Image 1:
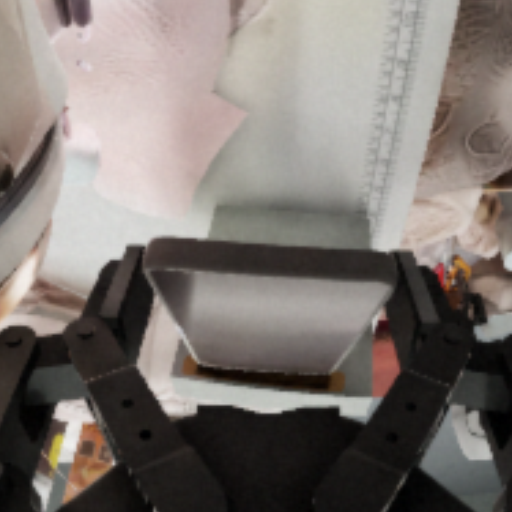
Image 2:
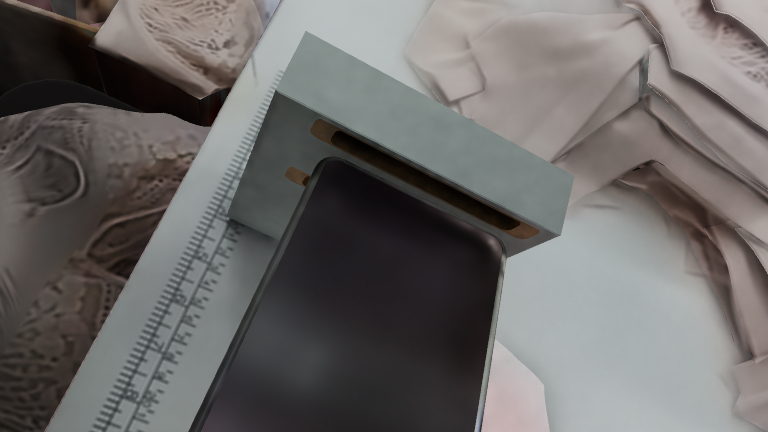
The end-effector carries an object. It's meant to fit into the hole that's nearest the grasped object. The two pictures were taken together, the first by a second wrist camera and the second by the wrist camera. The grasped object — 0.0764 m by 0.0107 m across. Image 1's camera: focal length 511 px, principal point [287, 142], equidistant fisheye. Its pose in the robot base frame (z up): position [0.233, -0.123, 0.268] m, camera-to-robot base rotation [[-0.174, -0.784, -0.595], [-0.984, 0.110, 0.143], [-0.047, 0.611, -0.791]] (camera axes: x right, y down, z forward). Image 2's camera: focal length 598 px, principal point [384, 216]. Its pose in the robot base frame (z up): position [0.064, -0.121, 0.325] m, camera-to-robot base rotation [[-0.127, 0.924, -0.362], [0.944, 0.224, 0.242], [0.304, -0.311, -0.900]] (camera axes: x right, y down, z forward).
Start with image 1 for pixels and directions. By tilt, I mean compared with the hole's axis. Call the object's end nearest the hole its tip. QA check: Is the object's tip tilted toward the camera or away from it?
The tip is tilted 17° away from the camera.
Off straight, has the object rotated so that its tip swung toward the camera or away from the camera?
Away from the camera
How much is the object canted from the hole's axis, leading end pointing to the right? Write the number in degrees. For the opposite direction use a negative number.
0
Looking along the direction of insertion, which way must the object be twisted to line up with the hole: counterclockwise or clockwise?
clockwise
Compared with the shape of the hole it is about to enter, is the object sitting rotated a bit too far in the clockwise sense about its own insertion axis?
No
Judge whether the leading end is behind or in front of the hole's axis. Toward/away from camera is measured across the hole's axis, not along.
Behind
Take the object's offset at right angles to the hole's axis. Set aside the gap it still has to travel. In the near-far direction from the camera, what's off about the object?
It's too far from the camera.
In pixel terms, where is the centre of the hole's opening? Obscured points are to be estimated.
[263, 374]
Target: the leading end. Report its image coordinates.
[265, 363]
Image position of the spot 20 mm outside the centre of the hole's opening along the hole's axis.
[262, 358]
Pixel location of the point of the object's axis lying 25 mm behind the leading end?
[266, 354]
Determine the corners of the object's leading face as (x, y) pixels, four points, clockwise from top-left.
[205, 349], [327, 357], [326, 375], [203, 366]
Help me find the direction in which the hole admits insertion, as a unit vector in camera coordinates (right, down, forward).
[-0.03, 0.79, 0.61]
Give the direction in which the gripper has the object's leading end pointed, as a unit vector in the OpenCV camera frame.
[-0.05, 0.58, 0.81]
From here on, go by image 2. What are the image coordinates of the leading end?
[414, 201]
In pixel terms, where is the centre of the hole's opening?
[427, 183]
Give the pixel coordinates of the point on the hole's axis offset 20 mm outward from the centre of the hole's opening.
[410, 230]
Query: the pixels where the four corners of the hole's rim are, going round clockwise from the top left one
[337, 129], [523, 223], [506, 231], [328, 142]
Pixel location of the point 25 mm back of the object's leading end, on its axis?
[399, 253]
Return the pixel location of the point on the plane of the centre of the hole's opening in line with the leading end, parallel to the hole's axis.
[420, 186]
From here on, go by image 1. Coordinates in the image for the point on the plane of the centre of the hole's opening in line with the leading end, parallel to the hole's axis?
[265, 368]
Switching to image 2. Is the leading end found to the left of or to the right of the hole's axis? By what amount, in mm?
2.0 mm left
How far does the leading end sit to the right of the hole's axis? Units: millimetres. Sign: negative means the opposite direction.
-2.0
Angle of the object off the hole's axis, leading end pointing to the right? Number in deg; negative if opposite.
-2
